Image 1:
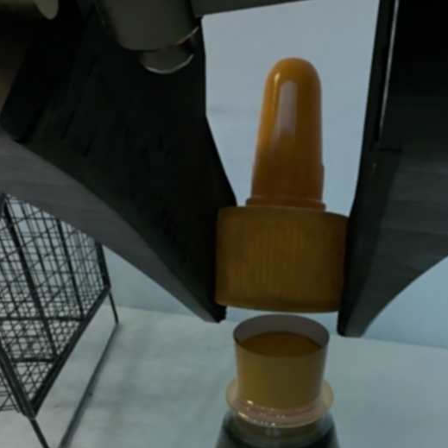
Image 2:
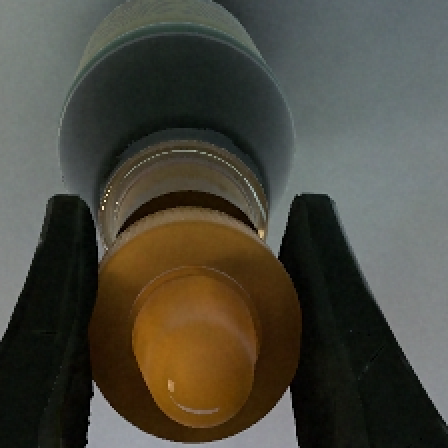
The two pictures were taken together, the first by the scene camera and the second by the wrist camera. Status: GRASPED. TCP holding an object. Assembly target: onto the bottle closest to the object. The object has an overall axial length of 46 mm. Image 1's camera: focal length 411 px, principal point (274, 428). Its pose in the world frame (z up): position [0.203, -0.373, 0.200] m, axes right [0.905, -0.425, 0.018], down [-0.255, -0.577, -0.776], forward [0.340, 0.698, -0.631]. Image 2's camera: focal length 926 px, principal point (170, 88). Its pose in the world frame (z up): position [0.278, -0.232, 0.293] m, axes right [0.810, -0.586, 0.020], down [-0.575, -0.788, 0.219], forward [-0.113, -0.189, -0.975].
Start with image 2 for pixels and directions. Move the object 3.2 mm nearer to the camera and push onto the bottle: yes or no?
No. Tilt the object's back end 16° further from the camera, pivoting on its leading end. Then make that move, and push it straight on.
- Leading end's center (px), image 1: (279, 304)
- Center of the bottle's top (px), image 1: (281, 333)
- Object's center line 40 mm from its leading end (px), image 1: (292, 99)
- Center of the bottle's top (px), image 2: (187, 263)
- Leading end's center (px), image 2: (189, 307)
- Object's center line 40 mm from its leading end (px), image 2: (199, 369)
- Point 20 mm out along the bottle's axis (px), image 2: (193, 320)
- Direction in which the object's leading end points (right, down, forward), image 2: [-0.01, 0.06, 1.00]
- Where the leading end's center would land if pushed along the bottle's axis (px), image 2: (186, 282)
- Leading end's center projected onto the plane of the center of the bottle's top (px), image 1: (278, 339)

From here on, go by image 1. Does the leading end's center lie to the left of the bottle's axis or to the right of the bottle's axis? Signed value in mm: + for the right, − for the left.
-0.7
